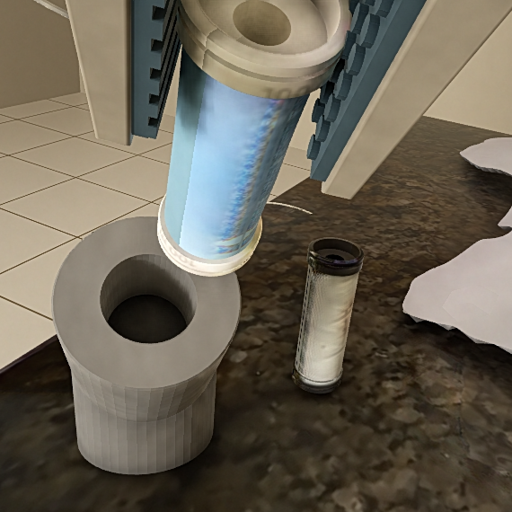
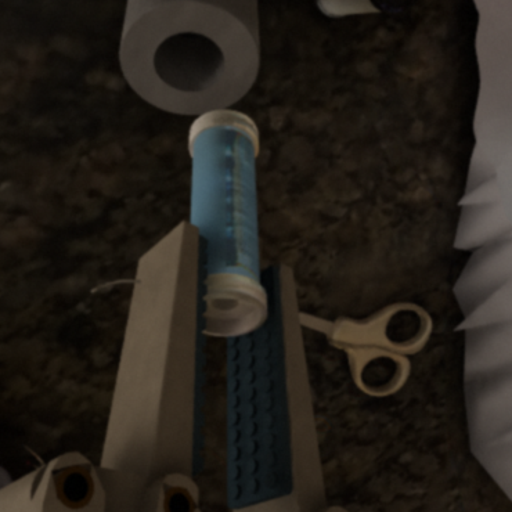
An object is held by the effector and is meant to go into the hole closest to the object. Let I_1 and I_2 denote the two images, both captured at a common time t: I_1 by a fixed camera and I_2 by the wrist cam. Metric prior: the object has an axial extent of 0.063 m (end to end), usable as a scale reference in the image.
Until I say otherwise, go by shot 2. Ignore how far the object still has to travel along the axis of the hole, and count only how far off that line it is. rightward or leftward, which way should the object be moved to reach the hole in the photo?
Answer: leftward
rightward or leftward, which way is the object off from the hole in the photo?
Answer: rightward
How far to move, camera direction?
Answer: 1 mm toward the camera.
